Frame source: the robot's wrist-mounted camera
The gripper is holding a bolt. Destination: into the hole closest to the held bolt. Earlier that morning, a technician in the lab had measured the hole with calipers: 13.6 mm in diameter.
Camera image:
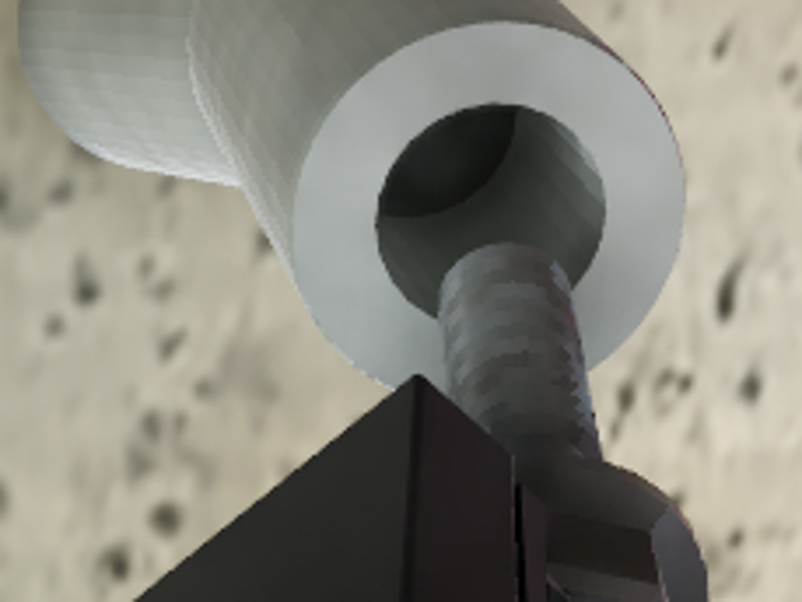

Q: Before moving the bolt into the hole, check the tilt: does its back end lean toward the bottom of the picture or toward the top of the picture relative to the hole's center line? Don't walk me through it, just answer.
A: Down
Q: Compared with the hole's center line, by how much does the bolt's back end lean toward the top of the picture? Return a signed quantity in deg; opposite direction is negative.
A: -9
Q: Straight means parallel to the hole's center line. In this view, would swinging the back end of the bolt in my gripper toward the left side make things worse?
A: Yes
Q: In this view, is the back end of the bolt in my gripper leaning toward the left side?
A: Yes
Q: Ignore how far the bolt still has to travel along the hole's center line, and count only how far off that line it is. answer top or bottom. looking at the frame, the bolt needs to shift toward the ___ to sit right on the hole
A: top
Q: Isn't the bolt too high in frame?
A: No
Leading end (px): [505, 303]
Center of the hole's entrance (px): [491, 217]
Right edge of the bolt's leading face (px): [572, 301]
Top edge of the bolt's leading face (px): [504, 242]
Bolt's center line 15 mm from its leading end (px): [525, 435]
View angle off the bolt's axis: 28 degrees
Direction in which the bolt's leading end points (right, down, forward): [-0.12, -0.40, 0.91]
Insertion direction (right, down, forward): [-0.28, -0.25, 0.93]
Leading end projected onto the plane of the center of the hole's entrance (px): [497, 292]
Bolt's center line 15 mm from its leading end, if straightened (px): [570, 392]
